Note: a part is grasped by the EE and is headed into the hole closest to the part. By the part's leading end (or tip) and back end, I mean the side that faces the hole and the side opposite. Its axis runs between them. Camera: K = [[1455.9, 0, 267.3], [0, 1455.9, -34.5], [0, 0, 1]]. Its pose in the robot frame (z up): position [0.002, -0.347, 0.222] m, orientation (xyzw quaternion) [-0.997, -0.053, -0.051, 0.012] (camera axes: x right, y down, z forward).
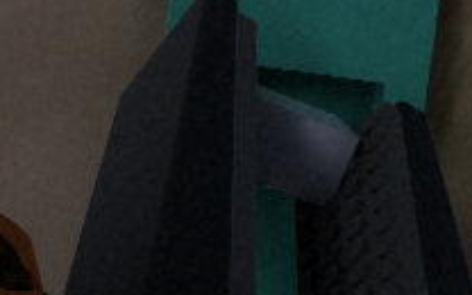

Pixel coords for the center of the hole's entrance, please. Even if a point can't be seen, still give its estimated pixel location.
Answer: (310, 110)
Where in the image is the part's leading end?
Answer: (253, 123)
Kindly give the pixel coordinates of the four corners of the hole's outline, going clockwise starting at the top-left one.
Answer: (245, 64), (385, 83), (375, 156), (235, 137)
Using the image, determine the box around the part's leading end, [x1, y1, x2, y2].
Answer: [169, 61, 334, 183]
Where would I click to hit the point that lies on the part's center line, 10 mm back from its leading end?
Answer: (271, 143)
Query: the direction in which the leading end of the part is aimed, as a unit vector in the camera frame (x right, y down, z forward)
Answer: [-0.24, -0.15, 0.96]
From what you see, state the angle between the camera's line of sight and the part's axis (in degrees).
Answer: 20 deg
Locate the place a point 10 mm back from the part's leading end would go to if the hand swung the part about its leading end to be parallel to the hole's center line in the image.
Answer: (260, 130)
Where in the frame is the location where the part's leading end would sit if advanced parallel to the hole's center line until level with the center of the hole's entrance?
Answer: (240, 111)
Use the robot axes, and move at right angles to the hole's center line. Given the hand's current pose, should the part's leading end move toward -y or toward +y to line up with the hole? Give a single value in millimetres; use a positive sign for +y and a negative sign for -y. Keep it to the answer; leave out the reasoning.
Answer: 1
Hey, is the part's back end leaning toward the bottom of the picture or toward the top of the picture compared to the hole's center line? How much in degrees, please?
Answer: Down, 10 deg
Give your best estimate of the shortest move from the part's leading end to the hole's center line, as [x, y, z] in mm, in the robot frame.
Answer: [10.2, 1.1, 0.0]
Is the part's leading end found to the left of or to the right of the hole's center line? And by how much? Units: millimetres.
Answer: Left, 10 mm
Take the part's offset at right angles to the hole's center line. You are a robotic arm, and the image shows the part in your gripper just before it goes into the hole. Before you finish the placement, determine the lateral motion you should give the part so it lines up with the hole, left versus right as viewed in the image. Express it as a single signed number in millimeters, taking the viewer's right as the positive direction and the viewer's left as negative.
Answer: +10 mm
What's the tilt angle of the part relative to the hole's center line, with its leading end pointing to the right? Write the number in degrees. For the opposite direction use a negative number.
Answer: -8
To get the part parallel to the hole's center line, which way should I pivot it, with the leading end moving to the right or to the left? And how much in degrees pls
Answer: Right, 8 deg
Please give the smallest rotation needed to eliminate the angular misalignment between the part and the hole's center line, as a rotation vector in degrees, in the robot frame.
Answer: [-9, -9, 0]
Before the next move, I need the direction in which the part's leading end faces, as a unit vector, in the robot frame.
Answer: [-0.15, 0.15, -0.98]
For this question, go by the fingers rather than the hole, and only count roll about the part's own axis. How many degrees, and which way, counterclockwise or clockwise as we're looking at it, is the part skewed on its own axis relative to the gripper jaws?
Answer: 9 degrees counterclockwise
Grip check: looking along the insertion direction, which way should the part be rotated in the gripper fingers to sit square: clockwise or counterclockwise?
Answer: Clockwise
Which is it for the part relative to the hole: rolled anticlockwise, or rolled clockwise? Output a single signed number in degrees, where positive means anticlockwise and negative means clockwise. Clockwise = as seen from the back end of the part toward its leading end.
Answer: -15
